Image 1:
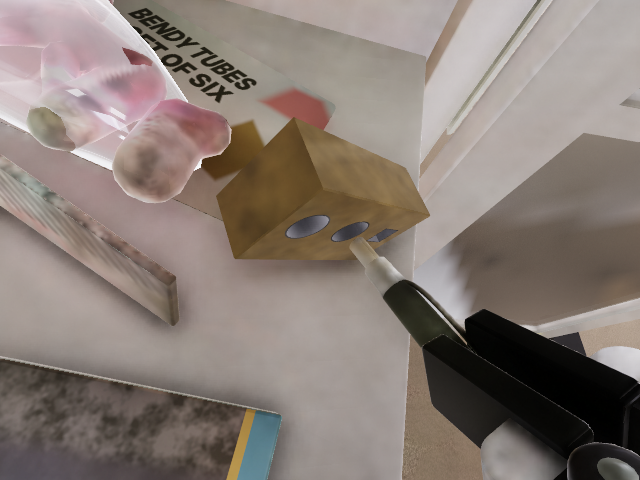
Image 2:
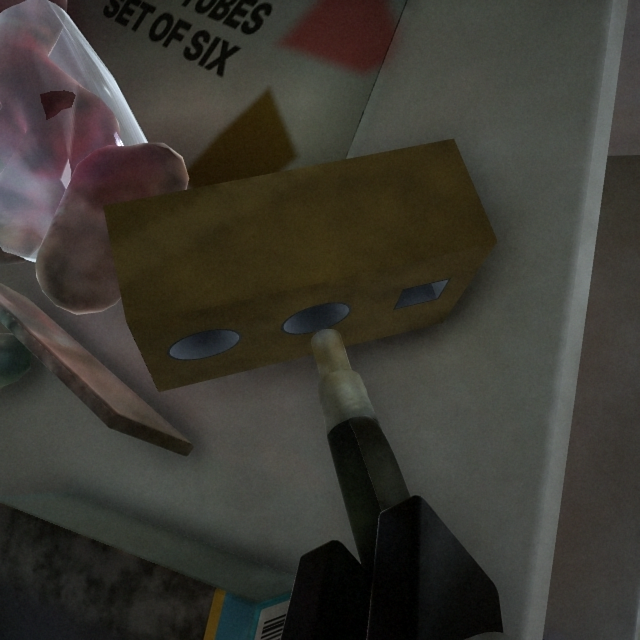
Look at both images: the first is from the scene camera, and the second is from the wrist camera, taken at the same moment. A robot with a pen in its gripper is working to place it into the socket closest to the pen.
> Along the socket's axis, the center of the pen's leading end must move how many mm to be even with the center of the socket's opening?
4.4 mm
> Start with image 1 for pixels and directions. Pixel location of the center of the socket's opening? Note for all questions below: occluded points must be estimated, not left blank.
[350, 232]
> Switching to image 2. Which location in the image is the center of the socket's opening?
[316, 319]
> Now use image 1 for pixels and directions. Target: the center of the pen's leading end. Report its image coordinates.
[356, 242]
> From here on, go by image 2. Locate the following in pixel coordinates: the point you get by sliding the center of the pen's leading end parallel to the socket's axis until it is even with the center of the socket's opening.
[319, 318]
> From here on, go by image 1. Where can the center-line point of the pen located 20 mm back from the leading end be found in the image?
[391, 284]
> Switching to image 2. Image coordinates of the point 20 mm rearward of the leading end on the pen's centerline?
[351, 420]
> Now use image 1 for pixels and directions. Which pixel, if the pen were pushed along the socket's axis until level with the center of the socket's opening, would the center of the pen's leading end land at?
[351, 231]
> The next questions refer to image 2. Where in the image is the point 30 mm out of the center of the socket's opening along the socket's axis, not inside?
[360, 463]
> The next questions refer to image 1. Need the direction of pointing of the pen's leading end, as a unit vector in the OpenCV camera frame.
[-0.51, -0.67, 0.54]
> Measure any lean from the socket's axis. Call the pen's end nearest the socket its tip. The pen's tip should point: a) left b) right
b
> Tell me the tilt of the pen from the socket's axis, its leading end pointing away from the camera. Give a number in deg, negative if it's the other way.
13
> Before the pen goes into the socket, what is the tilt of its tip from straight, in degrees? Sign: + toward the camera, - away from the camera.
-13°
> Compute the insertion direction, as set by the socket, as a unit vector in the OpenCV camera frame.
[-0.34, -0.88, 0.34]
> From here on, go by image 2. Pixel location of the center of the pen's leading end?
[325, 337]
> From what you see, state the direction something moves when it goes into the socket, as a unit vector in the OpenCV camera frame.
[-0.28, -0.90, 0.34]
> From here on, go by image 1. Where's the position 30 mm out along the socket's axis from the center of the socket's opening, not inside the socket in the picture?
[383, 311]
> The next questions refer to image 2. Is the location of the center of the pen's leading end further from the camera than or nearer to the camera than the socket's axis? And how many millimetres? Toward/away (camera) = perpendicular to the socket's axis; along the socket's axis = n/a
0.1 mm nearer
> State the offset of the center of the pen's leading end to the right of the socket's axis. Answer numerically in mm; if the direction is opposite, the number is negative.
0.6
